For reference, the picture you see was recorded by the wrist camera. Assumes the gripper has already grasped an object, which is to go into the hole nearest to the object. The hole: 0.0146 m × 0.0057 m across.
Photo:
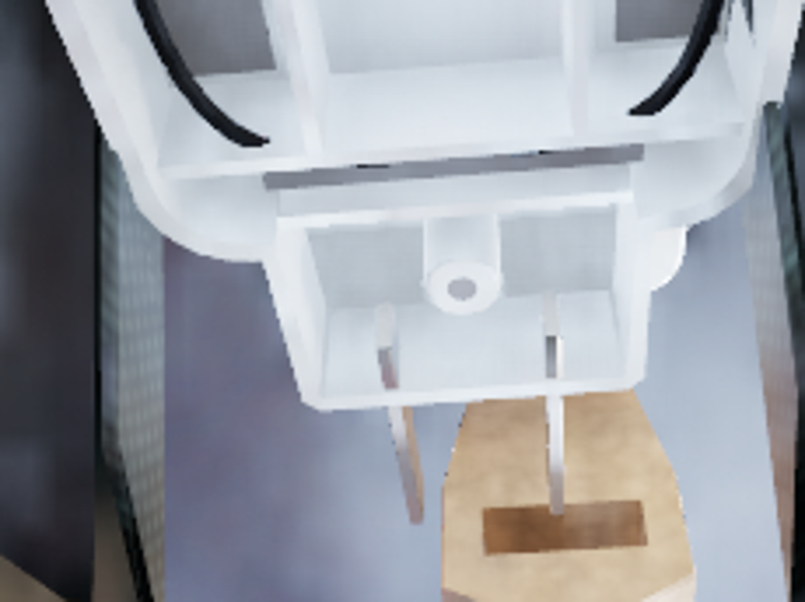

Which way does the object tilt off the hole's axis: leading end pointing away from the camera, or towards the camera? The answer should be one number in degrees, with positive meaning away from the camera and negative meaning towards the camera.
7
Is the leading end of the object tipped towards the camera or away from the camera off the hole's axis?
away
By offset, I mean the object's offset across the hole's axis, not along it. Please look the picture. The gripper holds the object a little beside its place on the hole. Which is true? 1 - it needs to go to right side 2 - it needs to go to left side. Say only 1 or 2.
1
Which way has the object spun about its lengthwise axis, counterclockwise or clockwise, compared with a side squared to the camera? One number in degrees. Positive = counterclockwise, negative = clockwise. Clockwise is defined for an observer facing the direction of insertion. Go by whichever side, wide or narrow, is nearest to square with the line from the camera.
-3
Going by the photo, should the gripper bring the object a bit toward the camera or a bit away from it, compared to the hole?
A bit toward the camera, 3.0 mm.
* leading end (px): (486, 499)
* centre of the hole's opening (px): (562, 526)
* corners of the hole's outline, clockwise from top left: (480, 508), (641, 499), (648, 546), (481, 555)
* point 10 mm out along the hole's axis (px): (561, 445)
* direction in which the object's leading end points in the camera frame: [0.07, 0.61, 0.79]
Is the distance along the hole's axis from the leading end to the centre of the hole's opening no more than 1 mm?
yes
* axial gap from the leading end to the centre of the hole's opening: 1.0 mm
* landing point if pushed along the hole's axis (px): (486, 506)
